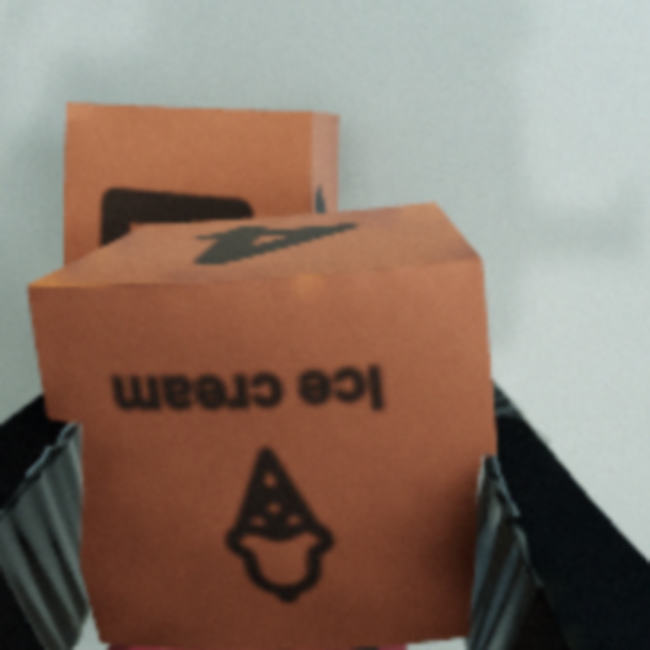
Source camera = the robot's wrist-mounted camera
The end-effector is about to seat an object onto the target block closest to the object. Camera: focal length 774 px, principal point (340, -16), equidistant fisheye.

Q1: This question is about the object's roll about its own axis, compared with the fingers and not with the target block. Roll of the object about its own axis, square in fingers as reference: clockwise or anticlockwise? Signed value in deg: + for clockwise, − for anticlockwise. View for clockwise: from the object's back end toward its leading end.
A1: -8
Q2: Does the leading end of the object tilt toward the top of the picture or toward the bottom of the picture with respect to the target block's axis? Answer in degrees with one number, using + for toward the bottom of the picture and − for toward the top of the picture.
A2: -1
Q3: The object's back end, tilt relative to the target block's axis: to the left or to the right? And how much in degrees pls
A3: 4° right
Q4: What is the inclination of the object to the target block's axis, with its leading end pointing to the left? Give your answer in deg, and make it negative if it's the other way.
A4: +4
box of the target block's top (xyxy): [63, 101, 312, 370]
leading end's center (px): (303, 355)
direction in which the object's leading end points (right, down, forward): [0.02, 0.16, 0.99]
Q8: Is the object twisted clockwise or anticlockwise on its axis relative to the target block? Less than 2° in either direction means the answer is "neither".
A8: anticlockwise
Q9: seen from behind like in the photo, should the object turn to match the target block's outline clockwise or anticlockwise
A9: clockwise
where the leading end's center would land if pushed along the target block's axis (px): (313, 336)
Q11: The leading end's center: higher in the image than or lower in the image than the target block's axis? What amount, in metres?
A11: 0.0182 m lower
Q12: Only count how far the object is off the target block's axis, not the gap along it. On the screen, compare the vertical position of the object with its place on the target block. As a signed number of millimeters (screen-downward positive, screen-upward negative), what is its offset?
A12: +18.2 mm
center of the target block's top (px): (180, 236)
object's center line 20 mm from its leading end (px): (293, 397)
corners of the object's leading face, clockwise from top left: (144, 224), (436, 201), (459, 467), (180, 484)
